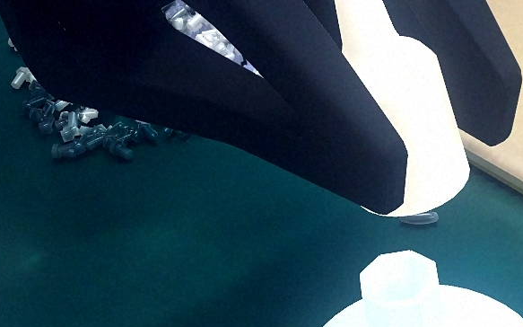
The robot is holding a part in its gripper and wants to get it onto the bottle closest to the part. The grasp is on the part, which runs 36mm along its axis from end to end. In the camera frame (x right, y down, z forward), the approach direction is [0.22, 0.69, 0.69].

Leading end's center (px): [411, 180]
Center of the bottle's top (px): [399, 278]
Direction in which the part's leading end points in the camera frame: [0.30, 0.74, 0.60]
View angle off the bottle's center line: 45°
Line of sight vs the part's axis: 55°
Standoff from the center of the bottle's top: 20.9 mm
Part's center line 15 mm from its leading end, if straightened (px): [398, 97]
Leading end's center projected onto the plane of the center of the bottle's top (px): [426, 279]

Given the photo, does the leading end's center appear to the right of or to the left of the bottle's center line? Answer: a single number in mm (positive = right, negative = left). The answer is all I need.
+4.3

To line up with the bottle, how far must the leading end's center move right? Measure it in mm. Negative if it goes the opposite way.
-4.3

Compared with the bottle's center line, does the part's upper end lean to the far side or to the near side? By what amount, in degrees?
6° to the far side

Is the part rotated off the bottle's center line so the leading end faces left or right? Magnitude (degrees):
4° right

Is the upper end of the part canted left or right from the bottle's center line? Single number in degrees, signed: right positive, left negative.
-4

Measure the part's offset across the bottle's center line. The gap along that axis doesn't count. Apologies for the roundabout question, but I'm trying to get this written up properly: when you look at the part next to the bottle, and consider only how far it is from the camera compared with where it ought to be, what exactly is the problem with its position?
It's too close to the camera

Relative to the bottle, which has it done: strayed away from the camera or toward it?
toward
